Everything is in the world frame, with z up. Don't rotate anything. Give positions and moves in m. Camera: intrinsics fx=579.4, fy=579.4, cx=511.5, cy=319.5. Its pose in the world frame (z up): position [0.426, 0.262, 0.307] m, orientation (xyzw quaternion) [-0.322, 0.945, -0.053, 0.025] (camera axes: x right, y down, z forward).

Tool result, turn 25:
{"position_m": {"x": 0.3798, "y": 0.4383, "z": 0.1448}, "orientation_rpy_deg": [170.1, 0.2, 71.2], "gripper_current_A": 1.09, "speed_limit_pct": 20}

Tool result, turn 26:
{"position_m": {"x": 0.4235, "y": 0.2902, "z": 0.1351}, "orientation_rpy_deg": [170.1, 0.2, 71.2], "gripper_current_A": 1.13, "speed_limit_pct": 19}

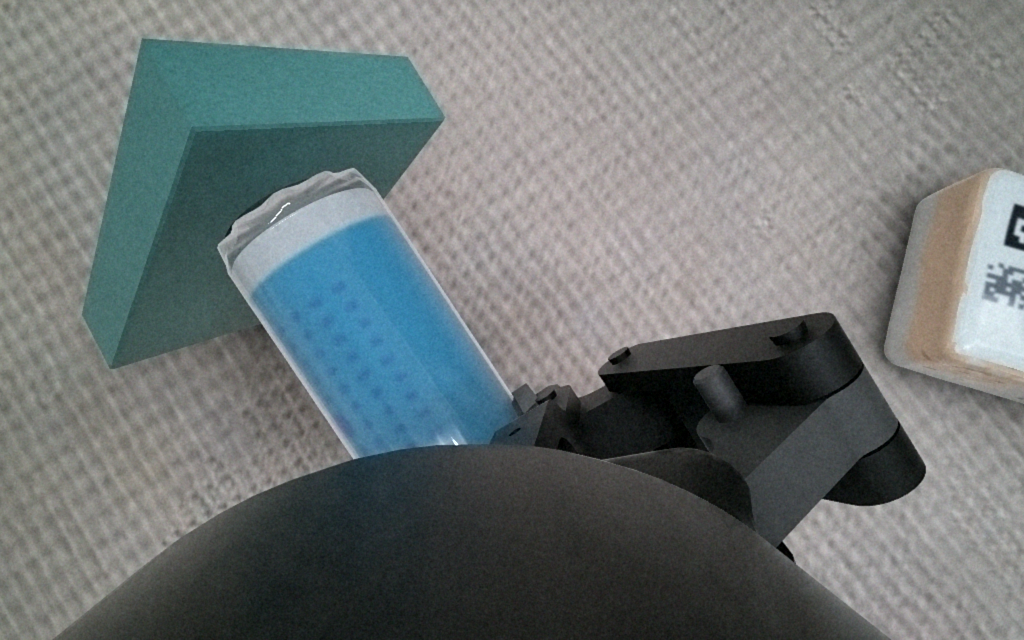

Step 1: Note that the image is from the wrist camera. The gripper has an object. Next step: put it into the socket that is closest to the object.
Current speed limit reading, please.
19%
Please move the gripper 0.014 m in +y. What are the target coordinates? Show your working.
Now at {"x": 0.4235, "y": 0.2902, "z": 0.1351}
Move by {"x": 0.0000, "y": 0.0140, "z": 0.0000}
x: 0.4235 + 0.0000 = 0.4235
y: 0.2902 + 0.0140 = 0.3042
z: 0.1351 + 0.0000 = 0.1351
Answer: {"x": 0.4235, "y": 0.3042, "z": 0.1351}
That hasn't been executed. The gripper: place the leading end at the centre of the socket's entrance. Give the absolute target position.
{"x": 0.4330, "y": 0.2910, "z": 0.1100}
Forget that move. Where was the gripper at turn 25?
{"x": 0.3798, "y": 0.4383, "z": 0.1448}
